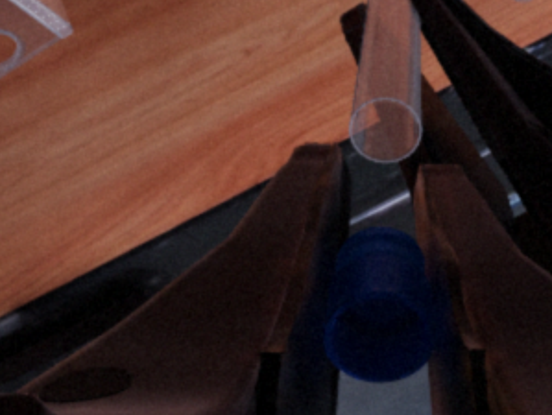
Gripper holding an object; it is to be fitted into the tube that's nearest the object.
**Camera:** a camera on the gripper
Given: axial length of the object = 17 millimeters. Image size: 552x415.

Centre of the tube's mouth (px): (385, 131)
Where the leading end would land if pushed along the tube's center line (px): (390, 104)
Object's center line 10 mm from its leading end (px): (380, 304)
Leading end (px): (380, 257)
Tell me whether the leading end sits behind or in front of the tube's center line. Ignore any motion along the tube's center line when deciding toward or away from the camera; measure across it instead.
In front
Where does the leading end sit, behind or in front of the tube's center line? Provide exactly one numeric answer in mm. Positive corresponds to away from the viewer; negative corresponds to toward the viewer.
-4.9
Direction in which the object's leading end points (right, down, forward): [-0.03, -0.48, 0.88]
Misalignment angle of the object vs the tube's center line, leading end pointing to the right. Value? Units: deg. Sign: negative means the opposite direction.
-2
